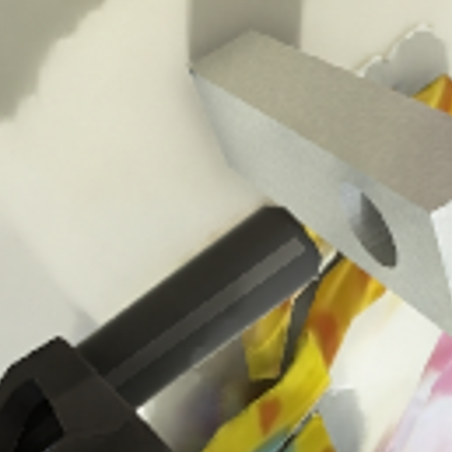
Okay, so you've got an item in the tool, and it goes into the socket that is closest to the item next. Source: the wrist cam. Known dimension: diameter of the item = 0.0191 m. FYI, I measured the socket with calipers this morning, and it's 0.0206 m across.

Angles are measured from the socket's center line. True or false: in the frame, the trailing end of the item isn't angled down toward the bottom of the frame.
False
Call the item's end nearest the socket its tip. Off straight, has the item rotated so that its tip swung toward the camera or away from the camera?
Toward the camera
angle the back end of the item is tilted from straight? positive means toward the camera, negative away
-8°
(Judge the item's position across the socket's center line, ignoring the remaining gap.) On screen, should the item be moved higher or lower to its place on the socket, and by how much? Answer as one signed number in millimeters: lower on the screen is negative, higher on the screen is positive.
-6.0 mm
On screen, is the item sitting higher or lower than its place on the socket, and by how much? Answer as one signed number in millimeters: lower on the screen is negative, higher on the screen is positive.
+6.0 mm
